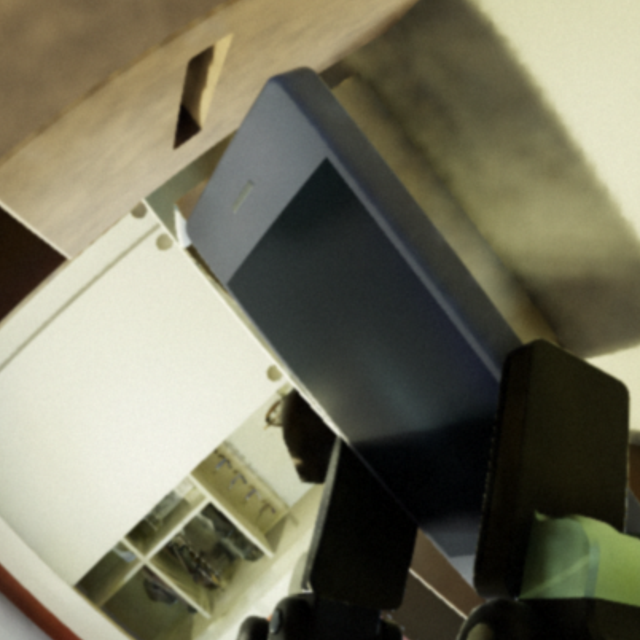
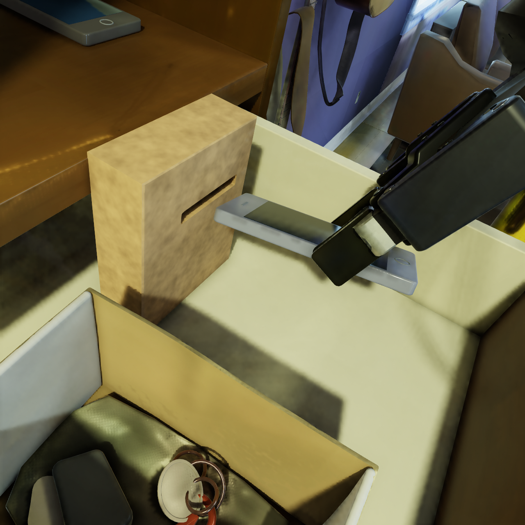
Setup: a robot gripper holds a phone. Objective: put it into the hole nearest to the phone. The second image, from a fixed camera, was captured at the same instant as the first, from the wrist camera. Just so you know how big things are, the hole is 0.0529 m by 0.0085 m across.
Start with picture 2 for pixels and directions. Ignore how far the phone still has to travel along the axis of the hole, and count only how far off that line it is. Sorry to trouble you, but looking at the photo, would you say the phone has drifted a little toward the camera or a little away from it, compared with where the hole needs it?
away
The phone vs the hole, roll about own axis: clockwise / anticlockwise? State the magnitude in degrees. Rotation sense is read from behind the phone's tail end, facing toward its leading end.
Clockwise, 22°
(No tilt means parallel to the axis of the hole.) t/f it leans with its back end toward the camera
false
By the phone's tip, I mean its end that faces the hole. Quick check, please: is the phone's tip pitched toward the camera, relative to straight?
Yes
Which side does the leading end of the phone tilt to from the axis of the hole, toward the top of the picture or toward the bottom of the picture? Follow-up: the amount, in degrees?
Down, 9°
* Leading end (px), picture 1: (231, 152)
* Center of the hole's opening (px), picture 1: (196, 102)
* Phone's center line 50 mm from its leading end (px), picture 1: (396, 368)
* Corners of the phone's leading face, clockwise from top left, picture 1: (270, 70), (305, 58), (206, 210), (179, 225)
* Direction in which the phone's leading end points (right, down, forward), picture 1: [-0.60, -0.79, -0.13]
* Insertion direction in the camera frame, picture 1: [-0.58, -0.76, -0.30]
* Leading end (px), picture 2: (229, 204)
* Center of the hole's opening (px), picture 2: (210, 197)
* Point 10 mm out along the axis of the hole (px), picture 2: (224, 205)
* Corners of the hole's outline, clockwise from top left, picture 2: (181, 213), (236, 173), (234, 184), (180, 225)
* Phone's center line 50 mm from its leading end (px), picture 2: (310, 234)
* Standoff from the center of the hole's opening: 12.3 mm
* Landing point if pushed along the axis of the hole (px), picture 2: (212, 195)
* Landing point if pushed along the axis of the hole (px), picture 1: (193, 101)
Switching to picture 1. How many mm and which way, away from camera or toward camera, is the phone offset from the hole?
2.3 mm toward the camera.
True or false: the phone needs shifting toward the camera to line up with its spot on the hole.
False
